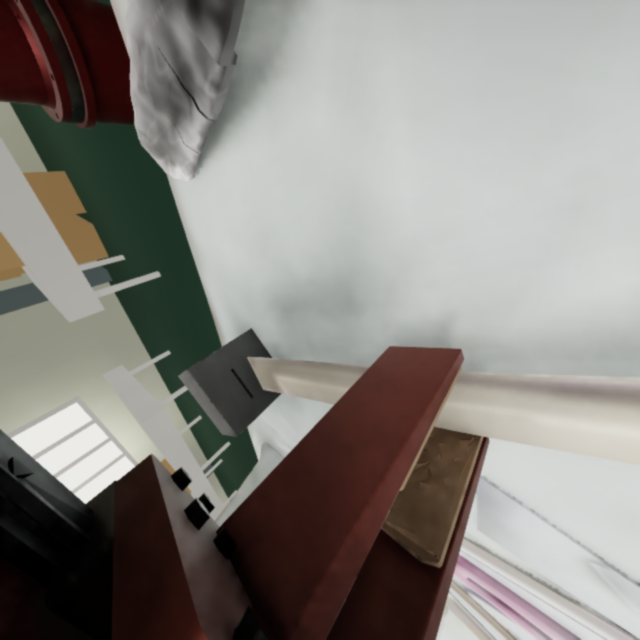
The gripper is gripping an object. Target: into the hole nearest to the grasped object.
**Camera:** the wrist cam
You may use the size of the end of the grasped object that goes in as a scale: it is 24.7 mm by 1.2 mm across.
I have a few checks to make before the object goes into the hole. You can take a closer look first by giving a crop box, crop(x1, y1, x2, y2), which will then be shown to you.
crop(200, 300, 350, 450)
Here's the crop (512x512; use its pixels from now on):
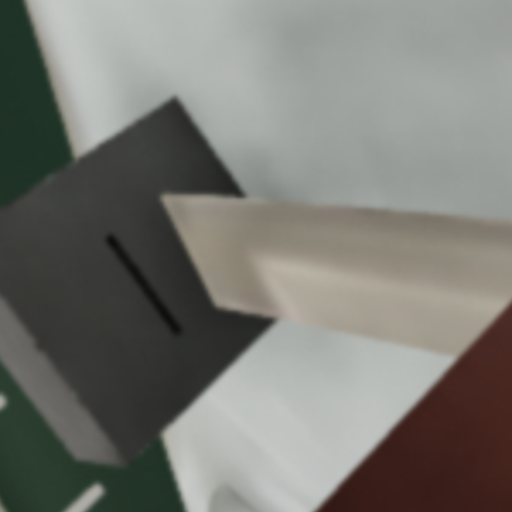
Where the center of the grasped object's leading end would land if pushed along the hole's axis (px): [155, 262]
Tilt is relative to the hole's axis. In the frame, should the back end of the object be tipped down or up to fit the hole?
up
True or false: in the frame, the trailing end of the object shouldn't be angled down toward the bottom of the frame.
True
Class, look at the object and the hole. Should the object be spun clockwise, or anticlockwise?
anticlockwise
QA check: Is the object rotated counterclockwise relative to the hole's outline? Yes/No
No
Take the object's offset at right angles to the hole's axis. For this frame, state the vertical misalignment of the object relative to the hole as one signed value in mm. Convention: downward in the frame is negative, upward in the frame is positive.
+4 mm
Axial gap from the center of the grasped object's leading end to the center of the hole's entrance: 0.018 m
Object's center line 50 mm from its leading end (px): [357, 271]
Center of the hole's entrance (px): [144, 285]
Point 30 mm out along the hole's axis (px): [204, 268]
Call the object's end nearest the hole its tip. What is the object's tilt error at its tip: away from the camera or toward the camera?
The tip is off by 3.9° toward the camera.
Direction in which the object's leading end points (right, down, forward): [-0.70, 0.10, 0.71]
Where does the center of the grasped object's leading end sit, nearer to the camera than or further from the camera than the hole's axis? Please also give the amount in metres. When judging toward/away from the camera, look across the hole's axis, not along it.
Further, 0.003 m
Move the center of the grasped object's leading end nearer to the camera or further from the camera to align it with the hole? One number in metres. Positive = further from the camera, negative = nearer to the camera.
-0.003
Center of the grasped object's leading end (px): [189, 250]
